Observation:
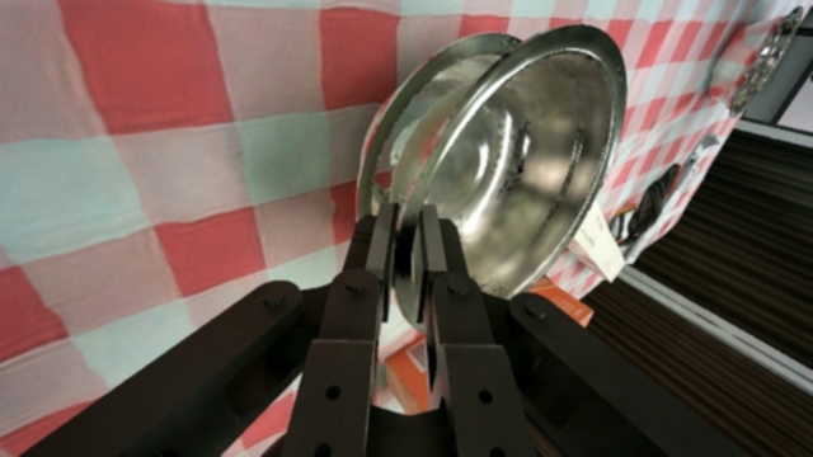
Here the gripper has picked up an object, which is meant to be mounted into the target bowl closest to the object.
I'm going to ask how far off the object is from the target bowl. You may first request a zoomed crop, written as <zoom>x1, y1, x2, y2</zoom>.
<zoom>120, 0, 540, 420</zoom>
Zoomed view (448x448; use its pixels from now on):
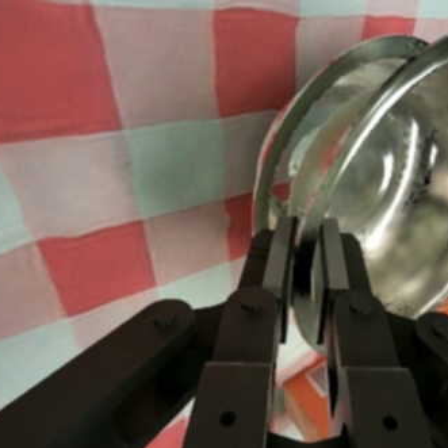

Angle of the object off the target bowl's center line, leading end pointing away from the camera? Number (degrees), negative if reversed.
0

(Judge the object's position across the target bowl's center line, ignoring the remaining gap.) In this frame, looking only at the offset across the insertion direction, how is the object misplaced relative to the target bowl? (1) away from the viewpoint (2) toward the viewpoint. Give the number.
2

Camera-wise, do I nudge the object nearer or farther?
farther

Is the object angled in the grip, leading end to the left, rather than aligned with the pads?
yes

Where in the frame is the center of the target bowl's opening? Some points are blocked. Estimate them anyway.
(369, 189)

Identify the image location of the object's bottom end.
(356, 181)

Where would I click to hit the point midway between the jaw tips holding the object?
(304, 250)

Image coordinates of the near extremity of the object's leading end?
(306, 153)

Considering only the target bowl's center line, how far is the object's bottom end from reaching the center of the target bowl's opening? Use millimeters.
1.6 mm

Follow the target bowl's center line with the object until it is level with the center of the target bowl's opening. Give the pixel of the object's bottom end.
(354, 180)
